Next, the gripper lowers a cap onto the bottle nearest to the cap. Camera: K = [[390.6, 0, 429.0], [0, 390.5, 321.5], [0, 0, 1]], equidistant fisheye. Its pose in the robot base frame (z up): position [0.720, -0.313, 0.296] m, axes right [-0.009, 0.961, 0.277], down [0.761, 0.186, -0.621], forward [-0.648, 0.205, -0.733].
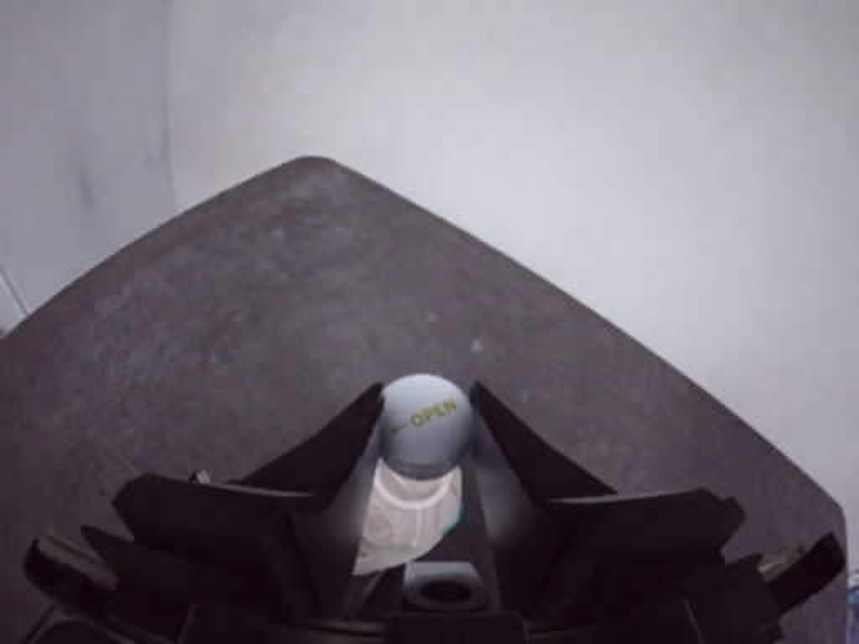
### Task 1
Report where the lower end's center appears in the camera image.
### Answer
(421, 436)

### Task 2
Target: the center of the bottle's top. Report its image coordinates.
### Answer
(421, 456)

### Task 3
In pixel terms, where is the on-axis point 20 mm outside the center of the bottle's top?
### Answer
(439, 434)

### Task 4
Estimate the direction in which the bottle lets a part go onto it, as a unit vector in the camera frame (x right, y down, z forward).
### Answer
[-0.28, 0.62, 0.73]

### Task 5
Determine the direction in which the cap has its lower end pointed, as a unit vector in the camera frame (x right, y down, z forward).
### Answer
[-0.05, 0.64, 0.77]

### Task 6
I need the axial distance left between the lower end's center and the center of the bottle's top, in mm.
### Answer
11.3 mm

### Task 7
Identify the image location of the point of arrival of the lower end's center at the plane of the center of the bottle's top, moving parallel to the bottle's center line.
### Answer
(413, 449)

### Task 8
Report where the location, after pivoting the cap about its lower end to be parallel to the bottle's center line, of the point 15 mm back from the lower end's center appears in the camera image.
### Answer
(435, 417)

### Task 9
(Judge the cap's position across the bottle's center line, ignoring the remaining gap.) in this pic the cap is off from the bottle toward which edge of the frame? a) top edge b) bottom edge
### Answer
a

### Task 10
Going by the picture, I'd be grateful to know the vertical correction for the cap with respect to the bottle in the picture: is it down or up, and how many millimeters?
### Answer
Down, 2.5 mm

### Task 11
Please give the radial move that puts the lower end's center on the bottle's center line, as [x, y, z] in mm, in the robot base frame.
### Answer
[2.4, 3.1, 0.0]

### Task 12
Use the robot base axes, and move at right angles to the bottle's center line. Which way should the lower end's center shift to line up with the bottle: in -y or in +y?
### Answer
+y

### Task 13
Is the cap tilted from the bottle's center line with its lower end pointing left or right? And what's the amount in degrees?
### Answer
right, 13°

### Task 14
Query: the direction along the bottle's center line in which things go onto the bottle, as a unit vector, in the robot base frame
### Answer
[0.00, 0.00, -1.00]
